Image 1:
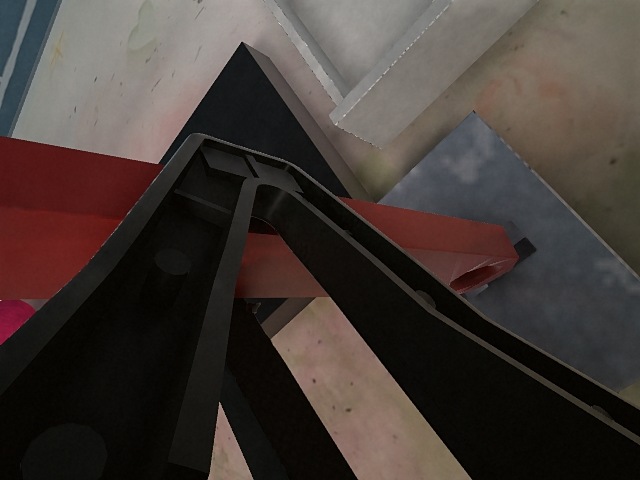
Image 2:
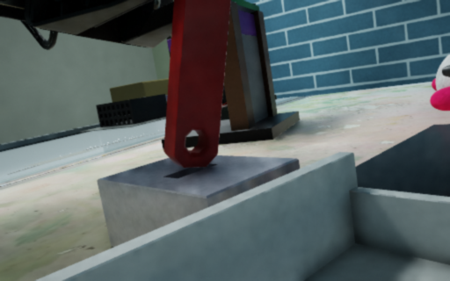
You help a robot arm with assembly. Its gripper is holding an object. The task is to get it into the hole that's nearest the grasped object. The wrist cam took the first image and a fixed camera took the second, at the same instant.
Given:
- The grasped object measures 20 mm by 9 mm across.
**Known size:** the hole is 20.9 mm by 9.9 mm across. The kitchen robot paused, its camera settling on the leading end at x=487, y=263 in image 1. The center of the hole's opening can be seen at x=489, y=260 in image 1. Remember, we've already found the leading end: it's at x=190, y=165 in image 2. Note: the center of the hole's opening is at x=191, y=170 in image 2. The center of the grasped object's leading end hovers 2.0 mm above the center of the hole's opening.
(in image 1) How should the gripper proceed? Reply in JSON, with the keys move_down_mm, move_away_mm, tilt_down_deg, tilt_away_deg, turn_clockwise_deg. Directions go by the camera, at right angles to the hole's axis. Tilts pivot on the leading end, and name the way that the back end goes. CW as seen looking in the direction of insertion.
{"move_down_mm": -0.7, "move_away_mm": 0.1, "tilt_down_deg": -2, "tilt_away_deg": -14, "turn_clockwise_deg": -10}

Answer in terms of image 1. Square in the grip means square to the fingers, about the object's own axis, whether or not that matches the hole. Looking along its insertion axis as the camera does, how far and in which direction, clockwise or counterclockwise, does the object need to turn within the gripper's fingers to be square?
It needs to turn 15° counterclockwise in the fingers.

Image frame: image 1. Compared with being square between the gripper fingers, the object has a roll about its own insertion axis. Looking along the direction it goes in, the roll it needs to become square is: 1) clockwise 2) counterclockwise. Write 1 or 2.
2
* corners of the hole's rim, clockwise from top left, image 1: x=447, y=270, x=510, y=219, x=537, y=249, x=469, y=300
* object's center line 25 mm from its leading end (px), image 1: x=425, y=258
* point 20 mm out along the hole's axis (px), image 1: x=462, y=256
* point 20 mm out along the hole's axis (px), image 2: x=182, y=121
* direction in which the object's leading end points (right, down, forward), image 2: [-0.09, 0.99, 0.12]
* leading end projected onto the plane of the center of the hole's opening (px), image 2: x=191, y=170
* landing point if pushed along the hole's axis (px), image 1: x=489, y=263

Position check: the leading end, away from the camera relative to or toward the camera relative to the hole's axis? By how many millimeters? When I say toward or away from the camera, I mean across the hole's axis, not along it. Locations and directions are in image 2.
0.7 mm away
